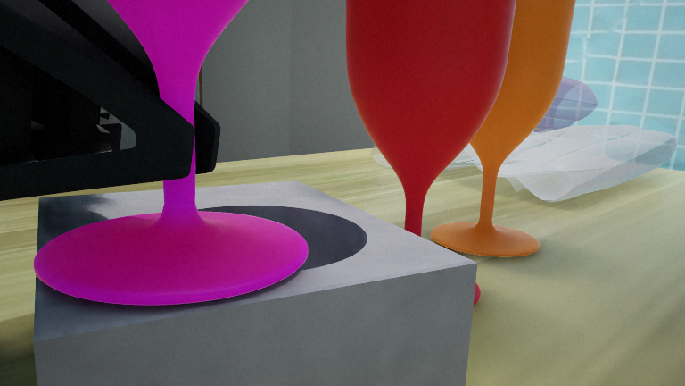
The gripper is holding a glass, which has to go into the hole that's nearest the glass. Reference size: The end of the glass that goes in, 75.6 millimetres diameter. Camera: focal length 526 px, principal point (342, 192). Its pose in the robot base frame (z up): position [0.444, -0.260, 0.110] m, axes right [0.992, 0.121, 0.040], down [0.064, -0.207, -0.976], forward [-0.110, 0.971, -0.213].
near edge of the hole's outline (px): (262, 274)
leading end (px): (180, 252)

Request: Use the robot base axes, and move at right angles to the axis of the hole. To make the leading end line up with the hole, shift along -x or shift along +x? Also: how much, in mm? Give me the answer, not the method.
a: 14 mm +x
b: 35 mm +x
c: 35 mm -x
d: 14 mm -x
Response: a
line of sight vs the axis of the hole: 73 degrees
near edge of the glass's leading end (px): (169, 306)

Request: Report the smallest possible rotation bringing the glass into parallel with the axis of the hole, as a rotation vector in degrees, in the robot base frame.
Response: [0, 0, 0]
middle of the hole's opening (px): (253, 232)

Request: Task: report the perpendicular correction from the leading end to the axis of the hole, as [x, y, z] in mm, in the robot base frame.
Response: [13.9, 28.4, 0.0]
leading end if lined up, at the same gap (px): (253, 229)
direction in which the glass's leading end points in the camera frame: [-0.04, 0.98, 0.22]
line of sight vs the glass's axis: 71 degrees

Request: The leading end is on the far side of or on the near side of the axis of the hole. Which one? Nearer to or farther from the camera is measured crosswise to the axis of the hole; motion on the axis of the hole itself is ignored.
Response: near side

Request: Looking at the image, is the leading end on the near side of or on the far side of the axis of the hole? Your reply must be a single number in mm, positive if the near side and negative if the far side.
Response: 22
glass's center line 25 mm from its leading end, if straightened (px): (178, 169)
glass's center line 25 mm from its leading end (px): (178, 169)
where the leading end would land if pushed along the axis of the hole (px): (181, 256)
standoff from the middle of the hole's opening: 1 mm
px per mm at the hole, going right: 2.9

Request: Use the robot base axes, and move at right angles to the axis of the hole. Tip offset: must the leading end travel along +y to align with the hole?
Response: yes

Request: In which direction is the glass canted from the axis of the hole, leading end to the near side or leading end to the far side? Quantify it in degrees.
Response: 0 degrees

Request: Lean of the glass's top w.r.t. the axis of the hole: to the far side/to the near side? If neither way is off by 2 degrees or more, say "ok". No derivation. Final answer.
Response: ok
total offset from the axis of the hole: 32 mm
